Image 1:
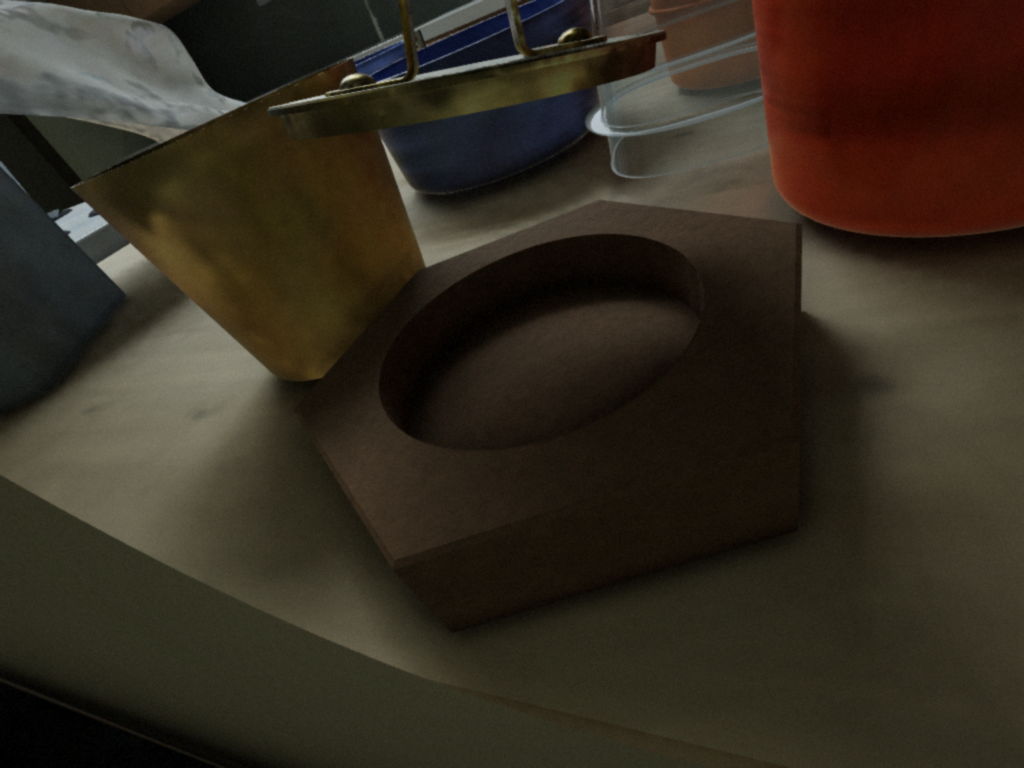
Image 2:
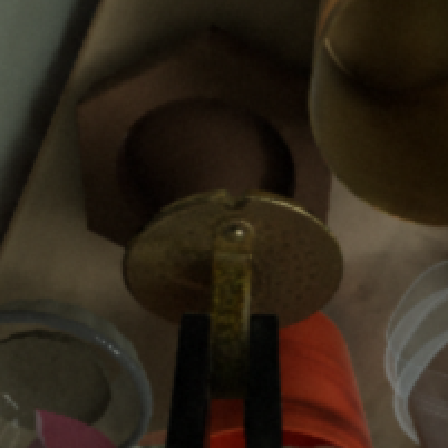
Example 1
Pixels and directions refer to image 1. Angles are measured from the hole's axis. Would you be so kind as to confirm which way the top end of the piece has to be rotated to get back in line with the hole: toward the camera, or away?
Toward
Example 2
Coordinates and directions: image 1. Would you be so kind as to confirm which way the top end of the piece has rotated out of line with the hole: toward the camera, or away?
Away
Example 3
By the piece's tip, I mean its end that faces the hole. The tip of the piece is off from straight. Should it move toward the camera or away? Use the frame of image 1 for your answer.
away
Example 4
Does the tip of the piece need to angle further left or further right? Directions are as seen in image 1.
Further right
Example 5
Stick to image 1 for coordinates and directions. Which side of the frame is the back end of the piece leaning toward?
Right
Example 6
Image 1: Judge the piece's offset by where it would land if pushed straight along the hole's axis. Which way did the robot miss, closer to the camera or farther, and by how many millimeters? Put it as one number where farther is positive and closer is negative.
+12 mm
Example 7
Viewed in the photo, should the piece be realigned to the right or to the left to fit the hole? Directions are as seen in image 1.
Left
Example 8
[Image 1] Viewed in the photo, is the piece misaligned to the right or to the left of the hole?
Right
